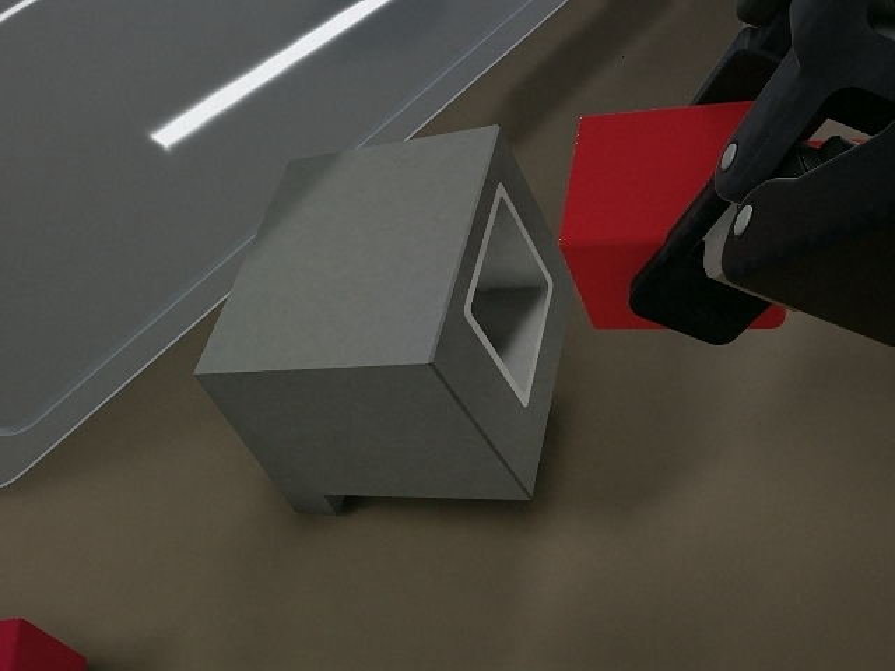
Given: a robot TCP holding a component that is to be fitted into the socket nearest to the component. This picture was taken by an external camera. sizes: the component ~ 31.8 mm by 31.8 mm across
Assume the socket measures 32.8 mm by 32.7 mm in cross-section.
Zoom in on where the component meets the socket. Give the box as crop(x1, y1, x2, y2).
crop(240, 20, 780, 560)
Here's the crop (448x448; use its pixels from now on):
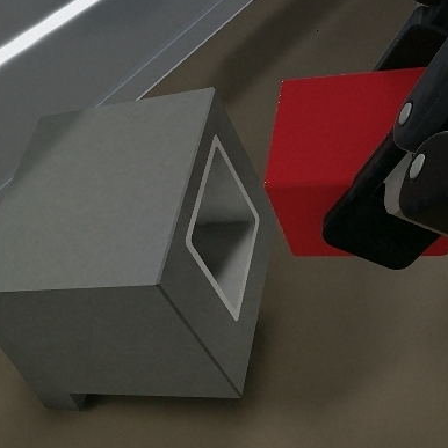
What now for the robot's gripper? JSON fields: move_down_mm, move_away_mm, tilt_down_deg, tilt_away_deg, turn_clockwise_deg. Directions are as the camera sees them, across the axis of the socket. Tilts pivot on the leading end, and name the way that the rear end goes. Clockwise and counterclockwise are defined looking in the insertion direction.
{"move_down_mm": 13.6, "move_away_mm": 9.5, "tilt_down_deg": -4, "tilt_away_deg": -4, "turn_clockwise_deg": 6}
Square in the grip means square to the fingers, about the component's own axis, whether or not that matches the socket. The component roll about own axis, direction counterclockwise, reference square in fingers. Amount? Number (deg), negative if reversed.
7
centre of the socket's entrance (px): (226, 229)
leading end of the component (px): (287, 170)
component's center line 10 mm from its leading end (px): (328, 168)
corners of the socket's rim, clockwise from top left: (216, 144), (256, 219), (235, 312), (189, 241)
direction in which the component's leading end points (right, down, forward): [-0.92, 0.00, 0.39]
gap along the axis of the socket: 21.9 mm
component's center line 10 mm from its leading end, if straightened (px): (327, 166)
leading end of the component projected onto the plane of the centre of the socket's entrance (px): (207, 179)
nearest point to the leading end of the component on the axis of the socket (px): (304, 223)
